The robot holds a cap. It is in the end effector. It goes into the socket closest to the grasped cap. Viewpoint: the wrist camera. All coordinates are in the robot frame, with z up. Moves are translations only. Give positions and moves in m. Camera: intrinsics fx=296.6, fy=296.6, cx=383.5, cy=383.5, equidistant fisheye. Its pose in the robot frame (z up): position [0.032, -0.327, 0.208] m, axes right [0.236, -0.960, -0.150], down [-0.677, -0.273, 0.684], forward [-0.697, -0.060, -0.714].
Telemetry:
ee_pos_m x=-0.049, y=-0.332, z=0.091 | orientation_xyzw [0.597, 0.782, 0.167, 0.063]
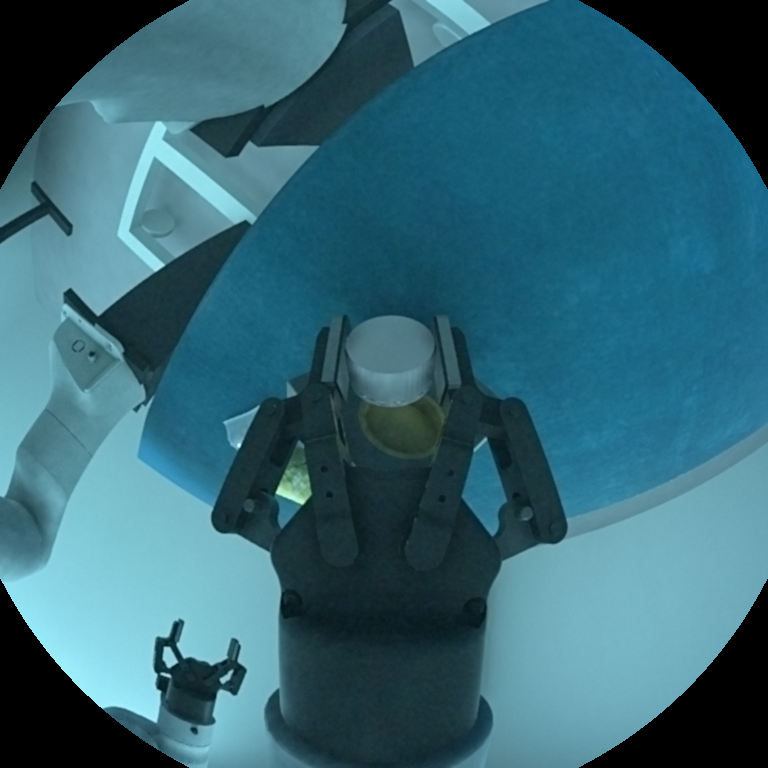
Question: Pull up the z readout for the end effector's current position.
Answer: 0.091 m
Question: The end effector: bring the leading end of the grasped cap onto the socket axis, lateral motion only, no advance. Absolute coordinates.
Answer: x=-0.049, y=-0.348, z=0.088
